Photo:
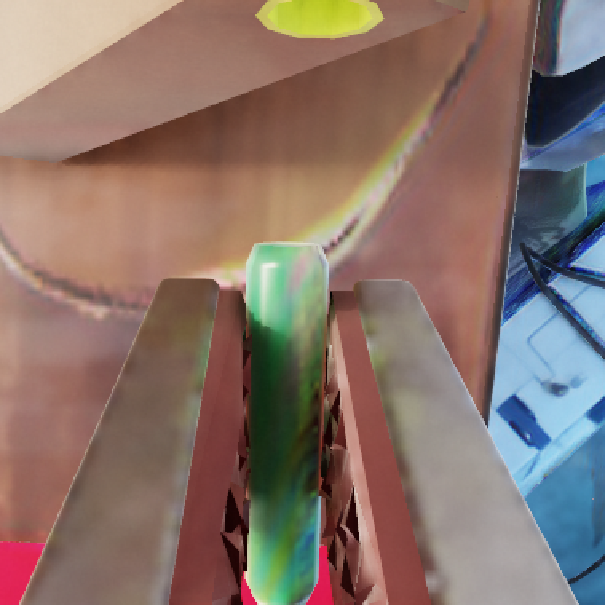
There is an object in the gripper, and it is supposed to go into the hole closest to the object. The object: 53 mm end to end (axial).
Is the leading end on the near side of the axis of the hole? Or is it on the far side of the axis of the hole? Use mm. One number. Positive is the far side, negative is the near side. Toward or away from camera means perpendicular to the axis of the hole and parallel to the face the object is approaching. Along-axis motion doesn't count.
-2.2
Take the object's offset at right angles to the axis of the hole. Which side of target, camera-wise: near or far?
Near.
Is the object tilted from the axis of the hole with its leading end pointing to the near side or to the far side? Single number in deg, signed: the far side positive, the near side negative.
-9
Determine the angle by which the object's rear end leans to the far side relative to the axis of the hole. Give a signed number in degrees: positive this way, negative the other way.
9
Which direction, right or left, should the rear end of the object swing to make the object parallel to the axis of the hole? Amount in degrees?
1 deg left
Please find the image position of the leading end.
(287, 244)
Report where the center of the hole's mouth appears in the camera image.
(319, 17)
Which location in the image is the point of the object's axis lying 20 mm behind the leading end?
(283, 468)
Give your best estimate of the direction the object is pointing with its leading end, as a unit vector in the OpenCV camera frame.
[0.01, -0.96, -0.29]
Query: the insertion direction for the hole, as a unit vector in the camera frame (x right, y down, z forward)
[0.03, -0.99, -0.14]
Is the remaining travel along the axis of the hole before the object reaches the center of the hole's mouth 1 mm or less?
No
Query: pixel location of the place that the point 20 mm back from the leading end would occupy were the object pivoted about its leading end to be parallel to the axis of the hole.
(280, 478)
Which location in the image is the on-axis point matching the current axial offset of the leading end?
(311, 246)
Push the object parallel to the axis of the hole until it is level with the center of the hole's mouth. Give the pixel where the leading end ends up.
(294, 6)
